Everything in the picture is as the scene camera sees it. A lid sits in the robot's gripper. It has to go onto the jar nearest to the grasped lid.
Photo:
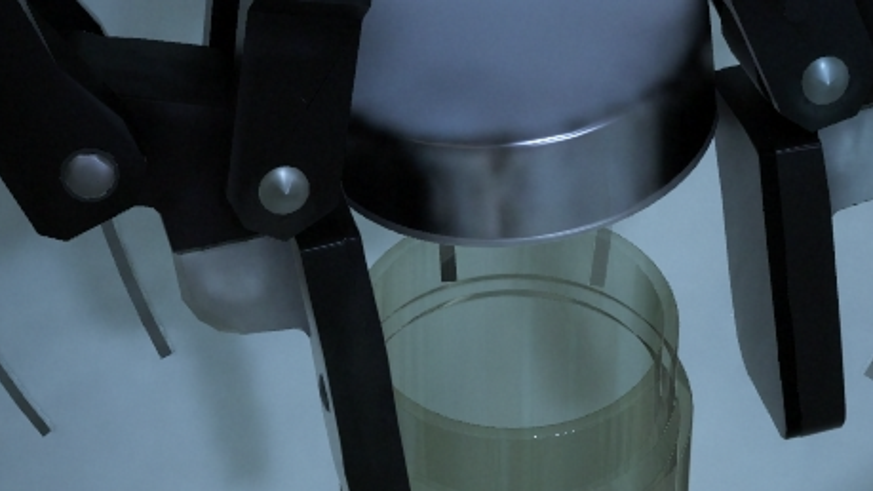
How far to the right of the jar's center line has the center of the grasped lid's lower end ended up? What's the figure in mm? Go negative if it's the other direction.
+0.3
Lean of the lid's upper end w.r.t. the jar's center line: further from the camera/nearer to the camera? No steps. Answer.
further
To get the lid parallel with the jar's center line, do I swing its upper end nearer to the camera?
yes
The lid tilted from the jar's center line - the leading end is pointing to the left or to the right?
right
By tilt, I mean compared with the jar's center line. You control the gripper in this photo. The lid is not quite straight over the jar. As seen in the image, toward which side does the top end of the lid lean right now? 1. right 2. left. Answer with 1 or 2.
2
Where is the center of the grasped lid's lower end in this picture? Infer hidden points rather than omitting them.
(517, 122)
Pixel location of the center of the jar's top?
(514, 317)
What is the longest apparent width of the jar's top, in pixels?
329 px
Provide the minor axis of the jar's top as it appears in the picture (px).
230 px
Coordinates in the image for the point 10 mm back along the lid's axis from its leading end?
(507, 47)
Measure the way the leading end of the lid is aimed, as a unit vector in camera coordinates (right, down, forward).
[0.08, 0.75, 0.66]
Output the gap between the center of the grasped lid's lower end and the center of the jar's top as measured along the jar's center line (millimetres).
30.5 mm
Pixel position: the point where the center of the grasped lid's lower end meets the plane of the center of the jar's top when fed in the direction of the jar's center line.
(517, 320)
